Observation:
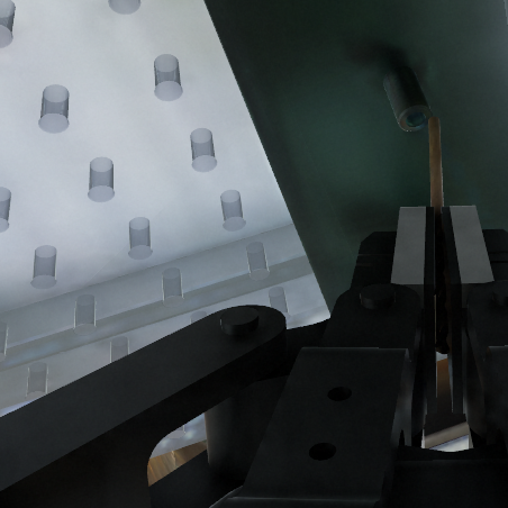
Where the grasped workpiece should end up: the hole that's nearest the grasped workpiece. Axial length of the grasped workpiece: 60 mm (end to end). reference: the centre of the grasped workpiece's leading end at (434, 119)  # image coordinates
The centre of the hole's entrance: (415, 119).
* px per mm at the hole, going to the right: 4.5
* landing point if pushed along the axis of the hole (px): (433, 117)

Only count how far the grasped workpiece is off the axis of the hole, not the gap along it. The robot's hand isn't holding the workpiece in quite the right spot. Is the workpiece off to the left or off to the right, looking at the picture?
It's off to the right.

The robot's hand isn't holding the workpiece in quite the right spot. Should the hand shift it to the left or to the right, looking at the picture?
It should shift it to the left.

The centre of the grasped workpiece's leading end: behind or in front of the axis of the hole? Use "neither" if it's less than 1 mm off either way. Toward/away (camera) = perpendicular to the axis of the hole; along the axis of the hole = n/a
behind

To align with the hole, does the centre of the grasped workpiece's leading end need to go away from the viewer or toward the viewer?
toward
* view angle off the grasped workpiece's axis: 40°

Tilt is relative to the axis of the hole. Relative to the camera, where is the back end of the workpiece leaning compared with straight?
Toward the camera

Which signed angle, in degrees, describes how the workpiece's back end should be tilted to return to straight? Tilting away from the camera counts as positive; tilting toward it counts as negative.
+9°

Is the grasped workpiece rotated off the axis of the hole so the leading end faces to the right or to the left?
right
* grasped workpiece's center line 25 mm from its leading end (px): (437, 200)
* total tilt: 16°
